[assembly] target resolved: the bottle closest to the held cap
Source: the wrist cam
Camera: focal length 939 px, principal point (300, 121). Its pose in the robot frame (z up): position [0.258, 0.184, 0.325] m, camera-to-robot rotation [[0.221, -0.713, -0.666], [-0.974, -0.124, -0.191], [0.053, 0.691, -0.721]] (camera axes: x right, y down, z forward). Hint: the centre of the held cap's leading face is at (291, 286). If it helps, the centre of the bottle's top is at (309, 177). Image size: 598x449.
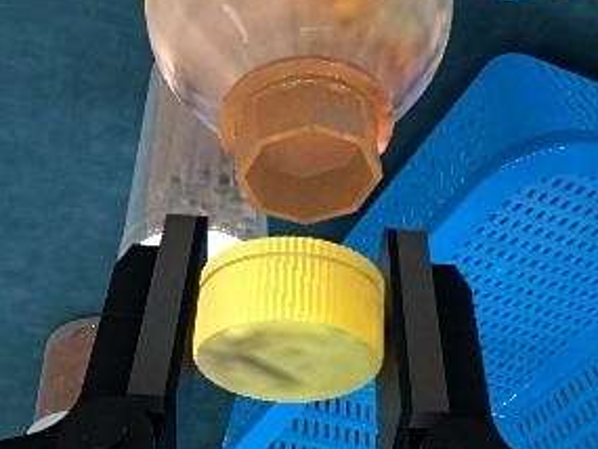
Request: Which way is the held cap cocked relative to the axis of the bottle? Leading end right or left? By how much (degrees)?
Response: Right, 5 deg
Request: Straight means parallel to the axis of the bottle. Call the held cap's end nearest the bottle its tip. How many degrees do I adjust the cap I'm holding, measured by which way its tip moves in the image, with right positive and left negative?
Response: -5°
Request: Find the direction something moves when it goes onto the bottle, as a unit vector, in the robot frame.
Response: [0.00, 0.00, -1.00]
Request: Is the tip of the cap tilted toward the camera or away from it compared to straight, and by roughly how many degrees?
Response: Toward the camera, 6°
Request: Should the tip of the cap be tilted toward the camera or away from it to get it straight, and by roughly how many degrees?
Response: Away from the camera, 6°
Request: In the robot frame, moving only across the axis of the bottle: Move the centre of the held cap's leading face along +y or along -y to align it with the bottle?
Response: -y
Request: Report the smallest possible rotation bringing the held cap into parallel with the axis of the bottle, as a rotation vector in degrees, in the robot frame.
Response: [3, 7, 0]
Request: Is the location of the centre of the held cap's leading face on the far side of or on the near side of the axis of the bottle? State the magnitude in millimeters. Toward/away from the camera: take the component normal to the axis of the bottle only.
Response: Far side, 8.8 mm
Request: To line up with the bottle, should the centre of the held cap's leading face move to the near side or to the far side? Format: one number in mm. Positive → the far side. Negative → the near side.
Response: -8.8
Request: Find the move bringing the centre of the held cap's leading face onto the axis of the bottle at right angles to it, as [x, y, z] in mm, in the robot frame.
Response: [9.6, -1.7, 0.0]
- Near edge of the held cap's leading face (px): (286, 235)
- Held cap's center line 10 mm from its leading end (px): (289, 341)
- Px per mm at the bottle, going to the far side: 4.0
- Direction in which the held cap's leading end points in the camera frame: [0.03, -0.76, 0.64]
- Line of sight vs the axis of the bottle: 47 deg
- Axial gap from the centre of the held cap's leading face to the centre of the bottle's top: 15.9 mm
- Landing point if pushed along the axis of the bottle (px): (287, 212)
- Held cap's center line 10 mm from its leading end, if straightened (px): (295, 338)
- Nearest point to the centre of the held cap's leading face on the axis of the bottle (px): (315, 251)
